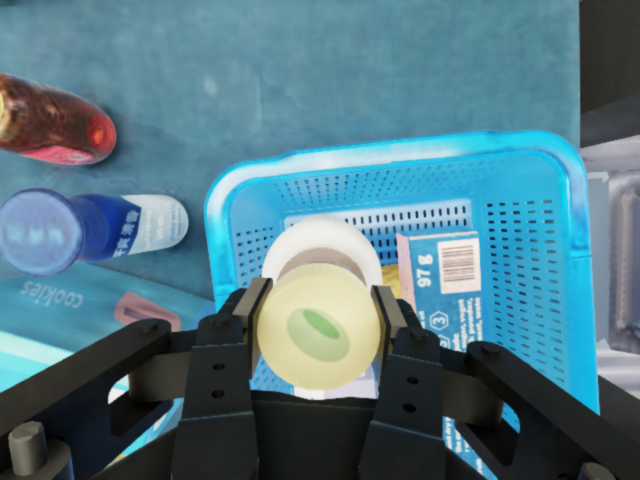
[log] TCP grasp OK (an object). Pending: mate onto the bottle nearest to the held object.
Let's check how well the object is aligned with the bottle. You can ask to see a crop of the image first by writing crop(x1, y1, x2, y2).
crop(240, 210, 420, 390)
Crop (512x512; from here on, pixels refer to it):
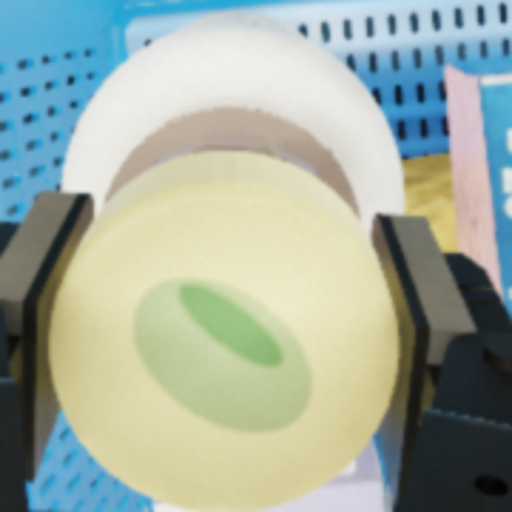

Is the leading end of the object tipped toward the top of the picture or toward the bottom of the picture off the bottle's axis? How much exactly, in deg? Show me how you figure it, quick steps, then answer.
Leading end at [226, 299]
10 mm back along its center line: [224, 329]
If it were straight, that would be at [225, 322]
The difference has a component of 7.1 px toward the bottom of the picture
At about 8.15 px/mm, that's 7.1 / 8.15 = 0.9 mm
Its rear end leans asin(0.9 / 10) = 5° that way, so its leading end points toward the top of the picture
Answer: 5° up

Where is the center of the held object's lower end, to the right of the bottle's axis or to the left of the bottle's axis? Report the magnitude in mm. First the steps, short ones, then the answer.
Leading end at [226, 299], bottle at [229, 261]
Gap along the axis ≈ 17.8 mm
Pushed straight on, it lands at [228, 265]
Its miss has a component of 1.4 px to the left
Scale that way ≈ 6.9 px/mm
Offset = 1.4 / 6.9 = 0.2 mm
Answer: 0.2 mm left

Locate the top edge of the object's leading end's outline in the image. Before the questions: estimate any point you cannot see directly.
[226, 147]

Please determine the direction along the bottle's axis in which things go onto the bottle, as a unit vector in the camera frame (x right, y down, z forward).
[0.01, -0.08, 1.00]

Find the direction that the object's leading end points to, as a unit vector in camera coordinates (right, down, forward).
[0.02, -0.17, 0.99]
